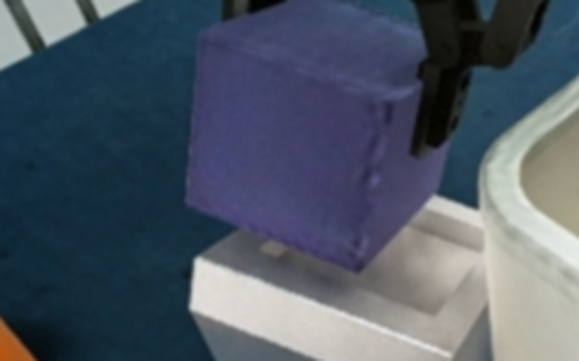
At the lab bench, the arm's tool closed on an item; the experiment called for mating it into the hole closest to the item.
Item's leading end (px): x=322, y=199
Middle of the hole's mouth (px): x=387, y=240
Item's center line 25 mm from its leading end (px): x=330, y=145
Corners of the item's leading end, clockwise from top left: x=183, y=207, x=294, y=136, x=437, y=192, x=357, y=278
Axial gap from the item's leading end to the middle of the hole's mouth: 11.3 mm
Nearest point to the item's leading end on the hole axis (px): x=393, y=217
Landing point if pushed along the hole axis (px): x=317, y=223
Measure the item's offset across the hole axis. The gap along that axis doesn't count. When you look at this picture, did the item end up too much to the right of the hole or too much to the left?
left
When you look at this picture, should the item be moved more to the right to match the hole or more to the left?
right
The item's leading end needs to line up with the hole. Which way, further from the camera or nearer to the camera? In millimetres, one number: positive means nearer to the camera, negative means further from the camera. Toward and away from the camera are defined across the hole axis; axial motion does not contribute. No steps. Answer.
4.2
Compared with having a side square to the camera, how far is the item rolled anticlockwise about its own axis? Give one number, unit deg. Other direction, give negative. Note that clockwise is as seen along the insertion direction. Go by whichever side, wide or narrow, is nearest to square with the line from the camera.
-25
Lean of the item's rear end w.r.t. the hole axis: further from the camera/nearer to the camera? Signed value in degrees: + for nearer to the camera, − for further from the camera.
4
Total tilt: 4°
